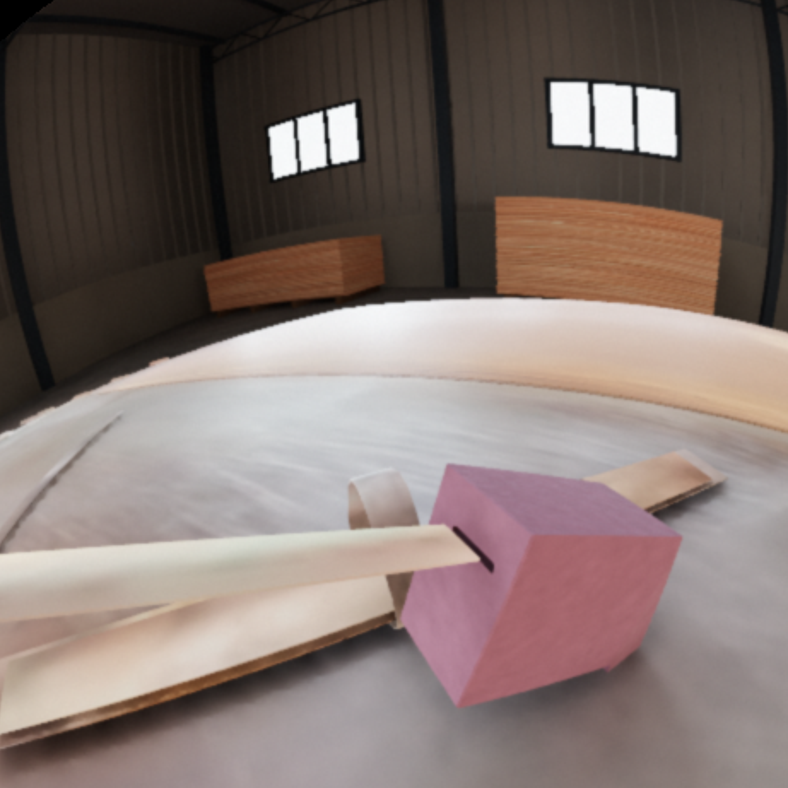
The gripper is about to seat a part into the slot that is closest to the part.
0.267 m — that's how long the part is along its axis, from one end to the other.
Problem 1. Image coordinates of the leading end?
(461, 541)

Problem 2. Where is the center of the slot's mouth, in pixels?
(472, 546)

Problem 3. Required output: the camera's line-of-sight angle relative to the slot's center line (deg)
53.6

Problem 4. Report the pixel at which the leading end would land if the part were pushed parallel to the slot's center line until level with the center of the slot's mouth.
(477, 541)

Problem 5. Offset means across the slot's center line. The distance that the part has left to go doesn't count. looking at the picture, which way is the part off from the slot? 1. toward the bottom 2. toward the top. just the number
2

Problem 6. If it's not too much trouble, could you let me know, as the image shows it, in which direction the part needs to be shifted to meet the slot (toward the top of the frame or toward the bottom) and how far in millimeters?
Toward the bottom of the frame, 0.9 mm

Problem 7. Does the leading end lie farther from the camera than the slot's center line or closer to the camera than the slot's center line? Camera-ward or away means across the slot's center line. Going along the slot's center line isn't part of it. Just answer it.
closer

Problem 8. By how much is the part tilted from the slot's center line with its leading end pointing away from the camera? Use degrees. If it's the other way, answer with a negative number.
-2.5

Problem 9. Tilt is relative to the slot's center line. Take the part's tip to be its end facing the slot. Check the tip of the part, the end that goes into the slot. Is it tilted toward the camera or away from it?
Toward the camera

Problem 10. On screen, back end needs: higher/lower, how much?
Higher, 4.6°

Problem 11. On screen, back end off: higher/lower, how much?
Lower, 4.6°
